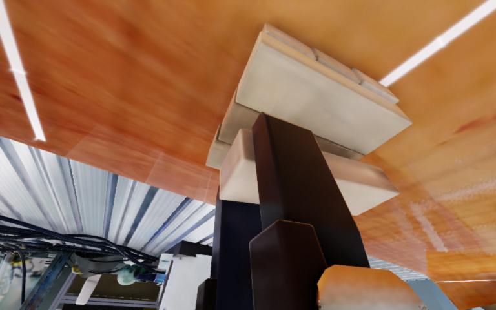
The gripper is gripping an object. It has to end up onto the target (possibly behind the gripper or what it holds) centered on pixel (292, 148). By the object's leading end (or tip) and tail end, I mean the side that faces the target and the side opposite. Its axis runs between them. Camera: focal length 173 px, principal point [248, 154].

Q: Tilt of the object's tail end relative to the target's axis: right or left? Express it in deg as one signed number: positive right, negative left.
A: 8
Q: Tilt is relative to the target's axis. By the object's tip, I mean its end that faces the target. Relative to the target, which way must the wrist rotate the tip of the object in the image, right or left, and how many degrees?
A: Right, 8 degrees
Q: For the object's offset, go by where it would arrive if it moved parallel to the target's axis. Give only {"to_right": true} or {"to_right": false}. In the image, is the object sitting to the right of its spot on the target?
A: {"to_right": true}
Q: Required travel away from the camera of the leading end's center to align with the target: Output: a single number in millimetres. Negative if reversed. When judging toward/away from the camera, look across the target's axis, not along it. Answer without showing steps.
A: 0.4
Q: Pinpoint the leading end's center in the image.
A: [305, 168]
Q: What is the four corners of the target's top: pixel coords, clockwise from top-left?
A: [233, 101], [366, 155], [332, 179], [217, 140]
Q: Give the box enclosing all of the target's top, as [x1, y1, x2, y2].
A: [217, 101, 366, 179]
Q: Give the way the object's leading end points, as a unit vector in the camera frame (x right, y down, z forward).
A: [-0.10, -0.73, 0.67]
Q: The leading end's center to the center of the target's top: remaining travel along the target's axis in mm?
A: 14.1 mm
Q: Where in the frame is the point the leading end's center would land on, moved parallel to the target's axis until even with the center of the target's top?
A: [300, 146]
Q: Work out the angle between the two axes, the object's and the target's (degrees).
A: 8°
